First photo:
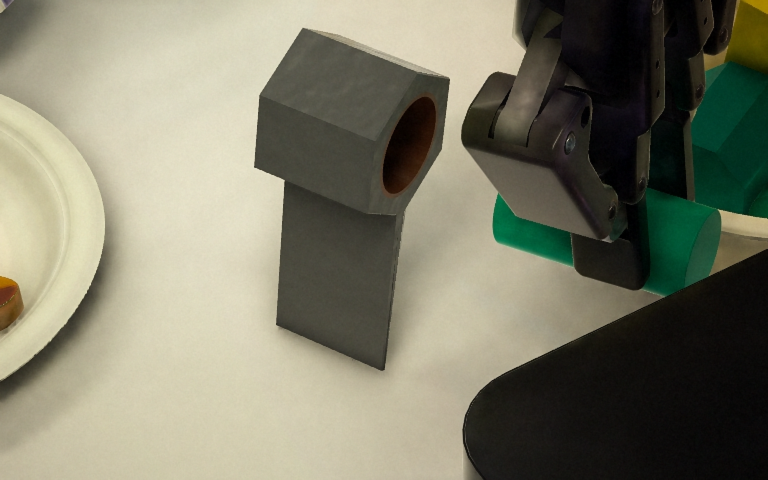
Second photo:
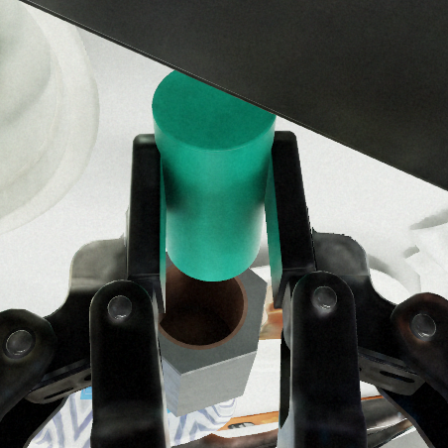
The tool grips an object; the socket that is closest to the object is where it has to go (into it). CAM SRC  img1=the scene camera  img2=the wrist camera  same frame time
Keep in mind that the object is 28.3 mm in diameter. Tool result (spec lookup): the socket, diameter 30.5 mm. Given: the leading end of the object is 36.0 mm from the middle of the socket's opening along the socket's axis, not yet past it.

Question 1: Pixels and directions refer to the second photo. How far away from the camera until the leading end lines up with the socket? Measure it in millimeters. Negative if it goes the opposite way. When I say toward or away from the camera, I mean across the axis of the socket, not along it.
-2
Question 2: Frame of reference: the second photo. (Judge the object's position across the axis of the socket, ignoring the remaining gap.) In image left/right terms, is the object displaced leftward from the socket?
No
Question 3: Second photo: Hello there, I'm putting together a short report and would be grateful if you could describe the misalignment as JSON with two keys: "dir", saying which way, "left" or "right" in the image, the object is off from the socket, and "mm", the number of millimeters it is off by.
{"dir": "right", "mm": 2}
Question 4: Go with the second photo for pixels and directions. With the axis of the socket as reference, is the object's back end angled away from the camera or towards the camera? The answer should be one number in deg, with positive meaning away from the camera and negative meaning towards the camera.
-2
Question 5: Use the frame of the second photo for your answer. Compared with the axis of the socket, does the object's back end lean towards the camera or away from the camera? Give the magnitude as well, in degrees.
2° towards
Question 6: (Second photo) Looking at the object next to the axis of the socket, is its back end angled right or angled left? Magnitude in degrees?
4° left
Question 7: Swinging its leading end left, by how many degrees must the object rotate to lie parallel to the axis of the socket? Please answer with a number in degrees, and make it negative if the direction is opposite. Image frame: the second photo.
+4
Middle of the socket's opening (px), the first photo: (409, 145)
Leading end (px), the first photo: (512, 197)
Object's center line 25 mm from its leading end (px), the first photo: (591, 221)
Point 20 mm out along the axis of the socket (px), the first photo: (468, 168)
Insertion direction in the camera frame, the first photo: [-0.85, -0.36, 0.38]
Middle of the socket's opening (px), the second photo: (198, 301)
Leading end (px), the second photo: (212, 238)
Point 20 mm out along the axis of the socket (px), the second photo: (202, 271)
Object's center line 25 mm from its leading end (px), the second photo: (213, 189)
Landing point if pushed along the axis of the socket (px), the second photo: (204, 295)
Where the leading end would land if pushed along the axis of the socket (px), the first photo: (406, 154)
